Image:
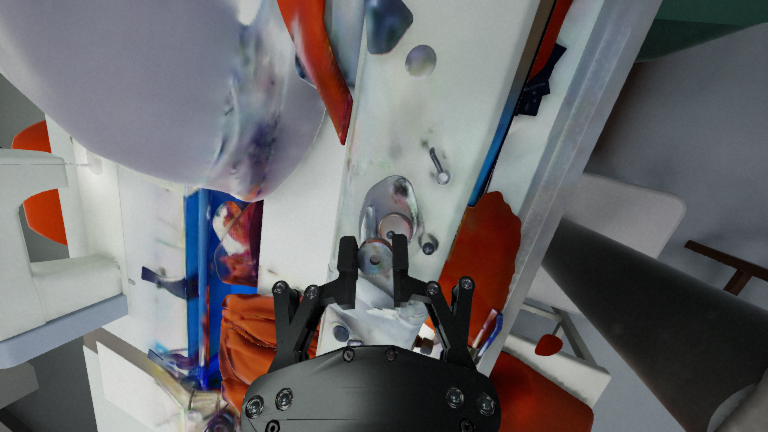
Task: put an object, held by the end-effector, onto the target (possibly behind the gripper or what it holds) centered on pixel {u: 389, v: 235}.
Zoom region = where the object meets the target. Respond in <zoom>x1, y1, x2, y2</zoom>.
<zoom>330, 210, 430, 310</zoom>
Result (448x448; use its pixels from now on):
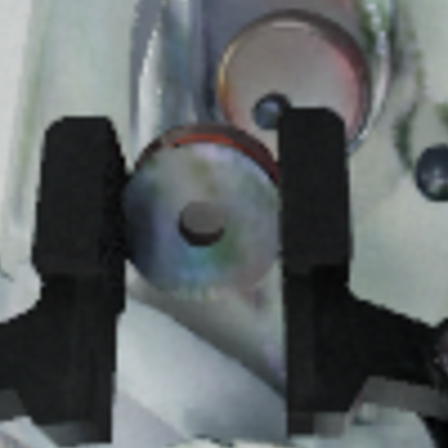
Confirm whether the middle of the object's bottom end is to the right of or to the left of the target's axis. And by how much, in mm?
0 mm
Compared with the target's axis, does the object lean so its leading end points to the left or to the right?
Left
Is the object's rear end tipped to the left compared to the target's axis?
No
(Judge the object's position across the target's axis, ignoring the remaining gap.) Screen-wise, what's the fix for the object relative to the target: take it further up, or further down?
Take it further up on the screen.
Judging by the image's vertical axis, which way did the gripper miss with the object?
Down
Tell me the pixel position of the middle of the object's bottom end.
[206, 198]
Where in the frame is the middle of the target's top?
[268, 115]
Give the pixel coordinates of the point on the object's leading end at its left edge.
[125, 197]
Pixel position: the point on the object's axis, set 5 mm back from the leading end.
[204, 213]
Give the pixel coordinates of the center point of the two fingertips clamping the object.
[198, 156]
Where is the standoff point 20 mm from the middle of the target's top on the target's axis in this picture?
[231, 156]
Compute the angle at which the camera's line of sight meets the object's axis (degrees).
23
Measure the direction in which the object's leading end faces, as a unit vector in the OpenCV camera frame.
[0.03, -0.22, 0.97]
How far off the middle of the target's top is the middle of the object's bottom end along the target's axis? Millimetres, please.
30 mm
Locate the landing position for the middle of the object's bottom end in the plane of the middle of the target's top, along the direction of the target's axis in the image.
[266, 129]
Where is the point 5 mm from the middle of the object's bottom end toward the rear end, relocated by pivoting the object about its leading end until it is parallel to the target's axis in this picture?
[194, 212]
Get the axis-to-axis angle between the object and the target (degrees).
15
